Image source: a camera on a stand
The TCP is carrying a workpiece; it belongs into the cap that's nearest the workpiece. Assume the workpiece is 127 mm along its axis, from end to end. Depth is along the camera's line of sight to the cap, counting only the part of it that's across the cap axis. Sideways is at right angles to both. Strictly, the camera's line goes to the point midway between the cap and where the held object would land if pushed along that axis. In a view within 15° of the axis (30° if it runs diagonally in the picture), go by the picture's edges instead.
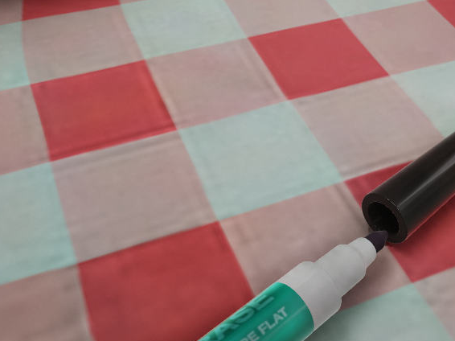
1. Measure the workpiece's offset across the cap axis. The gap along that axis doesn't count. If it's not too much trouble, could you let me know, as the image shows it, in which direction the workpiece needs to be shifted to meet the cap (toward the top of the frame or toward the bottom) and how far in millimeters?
Toward the top of the frame, 3.3 mm
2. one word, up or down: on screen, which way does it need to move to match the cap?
up
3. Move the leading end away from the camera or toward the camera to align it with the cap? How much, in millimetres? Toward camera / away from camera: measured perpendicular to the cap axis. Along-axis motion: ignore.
3.2 mm away
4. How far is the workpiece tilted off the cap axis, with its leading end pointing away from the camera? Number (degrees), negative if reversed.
4
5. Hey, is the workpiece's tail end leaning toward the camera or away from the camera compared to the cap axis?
Toward
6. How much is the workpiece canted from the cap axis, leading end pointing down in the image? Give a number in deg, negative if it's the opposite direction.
1
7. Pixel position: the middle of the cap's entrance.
[383, 219]
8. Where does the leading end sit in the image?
[386, 232]
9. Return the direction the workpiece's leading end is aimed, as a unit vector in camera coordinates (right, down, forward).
[0.70, -0.44, 0.56]
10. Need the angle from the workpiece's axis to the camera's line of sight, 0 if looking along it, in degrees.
53
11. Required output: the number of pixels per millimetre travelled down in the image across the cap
3.6
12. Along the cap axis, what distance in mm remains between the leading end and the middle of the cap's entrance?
4.2 mm
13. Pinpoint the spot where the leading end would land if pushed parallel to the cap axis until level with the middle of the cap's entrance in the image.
[396, 224]
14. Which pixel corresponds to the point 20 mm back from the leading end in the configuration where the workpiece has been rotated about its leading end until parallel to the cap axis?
[335, 274]
